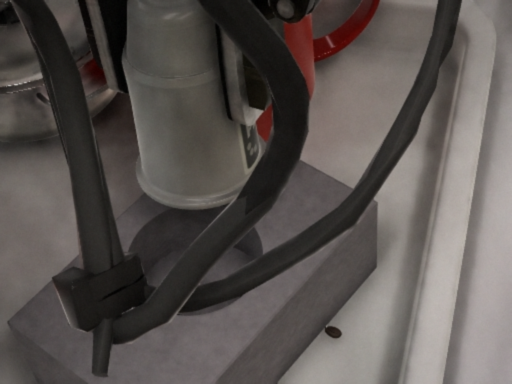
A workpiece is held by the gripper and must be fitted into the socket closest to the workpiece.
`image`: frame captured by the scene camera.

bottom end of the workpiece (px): [202, 165]
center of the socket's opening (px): [194, 257]
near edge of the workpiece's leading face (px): [212, 209]
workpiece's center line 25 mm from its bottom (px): [193, 109]
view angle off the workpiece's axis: 50°
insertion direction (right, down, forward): [0.08, 0.63, 0.77]
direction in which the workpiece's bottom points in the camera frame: [0.10, 0.74, 0.67]
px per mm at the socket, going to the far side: 2.3
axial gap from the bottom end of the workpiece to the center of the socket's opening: 19.9 mm
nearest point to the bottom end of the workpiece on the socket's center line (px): [186, 222]
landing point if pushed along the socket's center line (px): [209, 201]
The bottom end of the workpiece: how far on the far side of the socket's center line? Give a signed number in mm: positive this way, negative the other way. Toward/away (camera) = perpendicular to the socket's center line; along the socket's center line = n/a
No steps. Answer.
23.4
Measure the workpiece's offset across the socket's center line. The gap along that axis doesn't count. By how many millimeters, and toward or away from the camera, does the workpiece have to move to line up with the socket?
23.4 mm toward the camera.
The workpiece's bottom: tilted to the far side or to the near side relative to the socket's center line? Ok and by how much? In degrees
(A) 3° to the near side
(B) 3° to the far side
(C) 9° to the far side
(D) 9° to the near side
D
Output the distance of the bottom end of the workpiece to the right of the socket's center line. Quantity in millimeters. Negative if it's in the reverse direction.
9.2
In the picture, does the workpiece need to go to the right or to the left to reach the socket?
It needs to go to the left.
